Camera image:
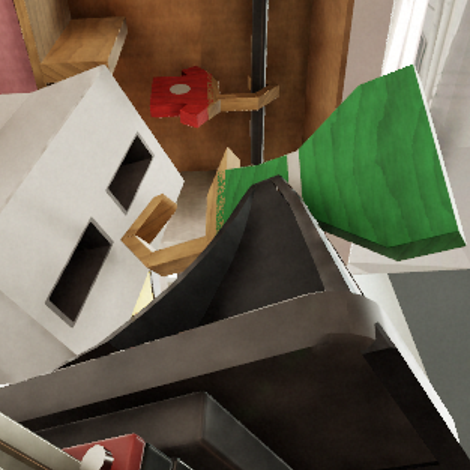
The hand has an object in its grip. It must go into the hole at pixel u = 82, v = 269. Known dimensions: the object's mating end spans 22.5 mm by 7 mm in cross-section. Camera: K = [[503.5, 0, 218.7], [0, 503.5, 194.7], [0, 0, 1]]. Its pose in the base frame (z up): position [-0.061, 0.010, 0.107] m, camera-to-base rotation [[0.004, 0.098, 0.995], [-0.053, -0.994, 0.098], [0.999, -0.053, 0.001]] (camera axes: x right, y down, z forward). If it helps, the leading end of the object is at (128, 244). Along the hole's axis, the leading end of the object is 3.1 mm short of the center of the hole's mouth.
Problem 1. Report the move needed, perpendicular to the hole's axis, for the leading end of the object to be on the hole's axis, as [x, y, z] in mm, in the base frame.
[-14.1, -5.7, -7.1]
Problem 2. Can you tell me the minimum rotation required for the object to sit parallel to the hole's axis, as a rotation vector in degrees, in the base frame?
[5, 1, 3]
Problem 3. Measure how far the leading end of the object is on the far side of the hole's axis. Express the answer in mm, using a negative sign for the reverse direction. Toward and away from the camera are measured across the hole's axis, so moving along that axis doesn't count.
16.1
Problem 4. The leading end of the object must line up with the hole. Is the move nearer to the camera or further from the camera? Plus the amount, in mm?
16.1 mm nearer
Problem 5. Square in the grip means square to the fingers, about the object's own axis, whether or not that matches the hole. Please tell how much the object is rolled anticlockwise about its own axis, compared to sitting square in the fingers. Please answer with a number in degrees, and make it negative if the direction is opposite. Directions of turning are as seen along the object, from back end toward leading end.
15
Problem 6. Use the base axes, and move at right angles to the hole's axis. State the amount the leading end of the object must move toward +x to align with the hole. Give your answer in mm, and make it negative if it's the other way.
-14.1
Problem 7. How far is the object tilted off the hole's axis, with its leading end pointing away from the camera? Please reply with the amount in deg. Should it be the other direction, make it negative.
1
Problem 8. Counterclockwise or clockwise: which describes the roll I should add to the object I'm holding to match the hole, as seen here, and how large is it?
Clockwise, 15°.
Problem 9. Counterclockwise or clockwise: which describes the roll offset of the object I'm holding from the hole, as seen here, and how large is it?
Counterclockwise, 15°.
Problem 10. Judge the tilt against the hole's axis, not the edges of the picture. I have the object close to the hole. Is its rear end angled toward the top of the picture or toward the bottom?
Top
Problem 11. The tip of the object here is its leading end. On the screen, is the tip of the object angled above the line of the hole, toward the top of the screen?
No
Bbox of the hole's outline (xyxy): [48, 221, 111, 322]
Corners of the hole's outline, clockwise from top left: (90, 221), (111, 244), (73, 322), (48, 299)
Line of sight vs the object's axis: 51°
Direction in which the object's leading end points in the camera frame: [-0.84, 0.29, 0.47]
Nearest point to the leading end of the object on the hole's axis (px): (91, 268)
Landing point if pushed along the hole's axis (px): (119, 245)
